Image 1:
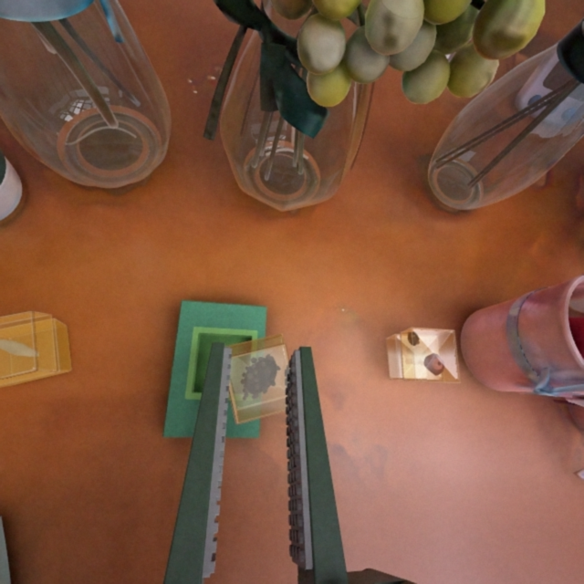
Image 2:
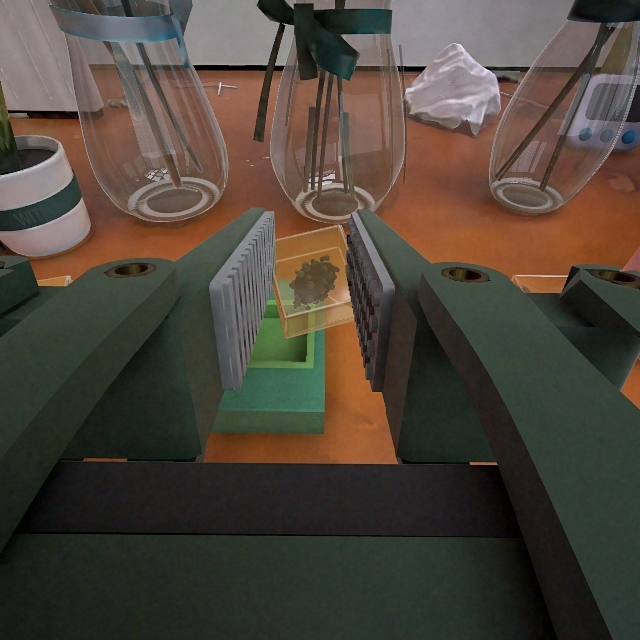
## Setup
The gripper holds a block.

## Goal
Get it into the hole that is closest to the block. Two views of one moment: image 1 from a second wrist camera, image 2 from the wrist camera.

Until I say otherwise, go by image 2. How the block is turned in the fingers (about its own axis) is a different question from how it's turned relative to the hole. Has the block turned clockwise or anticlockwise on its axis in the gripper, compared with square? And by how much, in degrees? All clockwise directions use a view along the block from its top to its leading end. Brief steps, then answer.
Across its leading end, its midline runs from (275, 299) to (352, 280)
Square in the fingers, that would run from (274, 289) to (354, 290)
So it's rolled about 16° anticlockwise
So: Anticlockwise, 16°
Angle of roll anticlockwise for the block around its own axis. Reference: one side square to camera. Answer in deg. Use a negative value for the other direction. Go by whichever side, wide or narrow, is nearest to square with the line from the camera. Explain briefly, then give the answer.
Across its leading end, its midline runs from (275, 299) to (352, 280)
Square to the camera, that would run from (274, 290) to (353, 289)
So it's rolled about 15° anticlockwise
So: 15
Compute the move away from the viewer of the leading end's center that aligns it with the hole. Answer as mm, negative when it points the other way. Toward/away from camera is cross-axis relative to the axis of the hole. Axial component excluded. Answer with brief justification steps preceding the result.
Leading end at (314, 290), hole at (273, 330)
Gap along the axis ≈ 28.3 mm
Pushed straight in, it lands at (314, 339)
Its miss has a component of 11.3 px toward the viewer
Scale that way ≈ 1.77 px/mm
Offset = 11.3 / 1.77 = 6.4 mm
So: 6.4
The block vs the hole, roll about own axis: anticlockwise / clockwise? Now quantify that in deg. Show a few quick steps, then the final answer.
Across its leading end, its midline runs from (275, 299) to (352, 280)
Matched to the hole, that would run from (274, 289) to (354, 291)
So it's rolled about 17° anticlockwise
So: Anticlockwise, 17°
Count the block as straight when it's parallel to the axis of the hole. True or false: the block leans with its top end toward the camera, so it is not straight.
True
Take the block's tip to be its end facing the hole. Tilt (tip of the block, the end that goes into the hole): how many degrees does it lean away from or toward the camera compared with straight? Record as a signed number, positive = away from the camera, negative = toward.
20°
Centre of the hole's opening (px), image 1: (223, 363)
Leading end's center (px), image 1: (259, 371)
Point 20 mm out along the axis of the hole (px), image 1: (221, 361)
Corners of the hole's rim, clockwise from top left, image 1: (198, 332), (252, 335), (248, 394), (191, 392)
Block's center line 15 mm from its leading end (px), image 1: (261, 383)
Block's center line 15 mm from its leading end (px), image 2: (314, 269)
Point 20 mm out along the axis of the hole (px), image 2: (268, 297)
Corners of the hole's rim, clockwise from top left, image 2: (244, 304), (308, 305), (306, 361), (231, 360)
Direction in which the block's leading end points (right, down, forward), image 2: [-0.01, 0.38, 0.92]
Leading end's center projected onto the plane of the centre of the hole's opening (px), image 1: (255, 372)
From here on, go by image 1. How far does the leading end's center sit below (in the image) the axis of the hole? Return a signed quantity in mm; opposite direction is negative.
5.0
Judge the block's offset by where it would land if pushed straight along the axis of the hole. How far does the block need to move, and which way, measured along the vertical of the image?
5.0 mm toward the top
